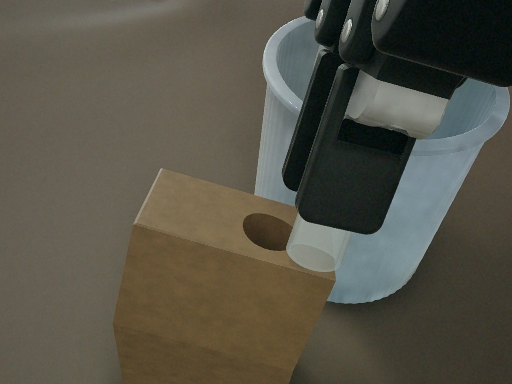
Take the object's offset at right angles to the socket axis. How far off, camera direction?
8 mm too close to the camera.
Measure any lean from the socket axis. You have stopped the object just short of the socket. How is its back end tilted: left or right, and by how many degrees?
Left, 3°
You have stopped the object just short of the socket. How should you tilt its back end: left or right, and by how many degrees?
Right, 3°
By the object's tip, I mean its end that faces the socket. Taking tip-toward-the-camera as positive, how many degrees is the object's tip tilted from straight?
9 degrees
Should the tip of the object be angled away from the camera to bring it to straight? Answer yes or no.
yes
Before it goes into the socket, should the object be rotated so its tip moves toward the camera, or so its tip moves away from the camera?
It should be rotated so its tip moves away from the camera.
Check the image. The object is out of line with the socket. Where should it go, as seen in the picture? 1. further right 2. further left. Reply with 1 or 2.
2
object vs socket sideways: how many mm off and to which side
14 mm, right
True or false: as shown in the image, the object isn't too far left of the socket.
True
